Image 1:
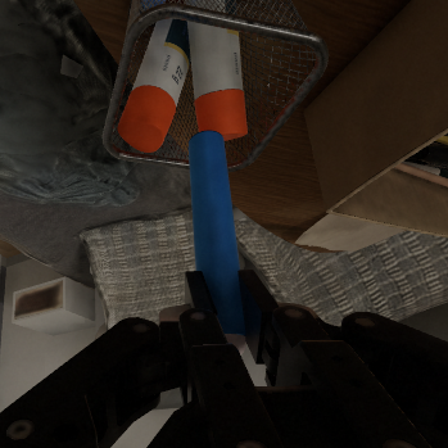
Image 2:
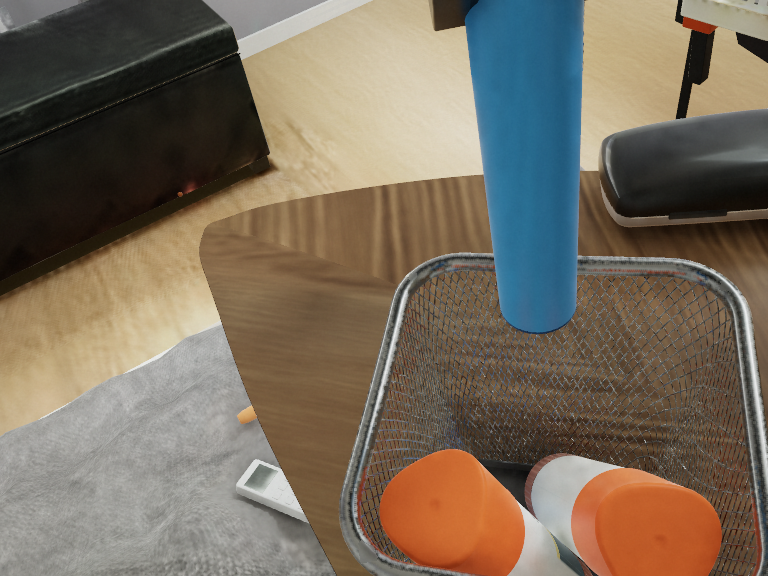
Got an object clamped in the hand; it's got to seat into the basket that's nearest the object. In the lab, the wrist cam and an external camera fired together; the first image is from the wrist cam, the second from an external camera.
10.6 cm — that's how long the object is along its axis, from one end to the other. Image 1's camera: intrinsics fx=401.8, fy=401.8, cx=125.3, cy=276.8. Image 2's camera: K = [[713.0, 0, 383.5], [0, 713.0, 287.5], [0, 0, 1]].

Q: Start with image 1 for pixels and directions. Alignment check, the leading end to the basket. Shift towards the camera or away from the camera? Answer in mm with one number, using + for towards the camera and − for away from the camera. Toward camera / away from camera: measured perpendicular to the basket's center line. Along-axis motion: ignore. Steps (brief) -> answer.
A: Image 1: leading end at (205, 142), basket at (202, 110)
Image 2: leading end at (537, 304), basket at (552, 399)
Let g be the gap along the axis, d the offset away from image 1's camera, and s the offset to the right in image 1
s ≈ 0.0 mm
In image 1 it looks 14.8 mm out along the axis: 0.73 g + 0.68 d = 14.8
In image 2 it looks 21.5 mm out along the axis: 0.51 g - 0.79 d + 0.34 s = 21.5
Solving: g = 28.5 mm, d = -8.8 mm
=> -8.8
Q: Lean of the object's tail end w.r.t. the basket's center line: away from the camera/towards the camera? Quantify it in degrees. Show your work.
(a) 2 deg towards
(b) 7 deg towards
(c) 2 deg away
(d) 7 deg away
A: If it were straight, the object would be seen about 51° from end-on
It's seen about 49° from end-on
Its tail end leans 51 - 49 = 2° towards the camera, so its leading end points away from the camera
=> a
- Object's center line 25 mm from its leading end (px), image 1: (209, 185)
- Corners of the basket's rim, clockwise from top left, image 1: (142, 12), (333, 50), (239, 171), (106, 154)
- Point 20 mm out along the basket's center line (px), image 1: (205, 140)
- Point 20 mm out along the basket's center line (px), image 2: (552, 354)
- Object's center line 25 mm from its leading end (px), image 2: (533, 226)
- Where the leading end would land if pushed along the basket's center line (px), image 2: (538, 372)
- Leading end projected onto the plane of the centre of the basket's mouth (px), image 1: (201, 98)
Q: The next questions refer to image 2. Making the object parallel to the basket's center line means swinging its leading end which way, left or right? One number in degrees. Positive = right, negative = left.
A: -1
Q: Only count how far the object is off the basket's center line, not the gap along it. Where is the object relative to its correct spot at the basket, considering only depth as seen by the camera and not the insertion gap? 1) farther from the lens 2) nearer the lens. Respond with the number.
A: 1
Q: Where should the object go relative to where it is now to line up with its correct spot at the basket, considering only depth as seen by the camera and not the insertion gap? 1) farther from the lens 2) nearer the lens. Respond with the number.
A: 2
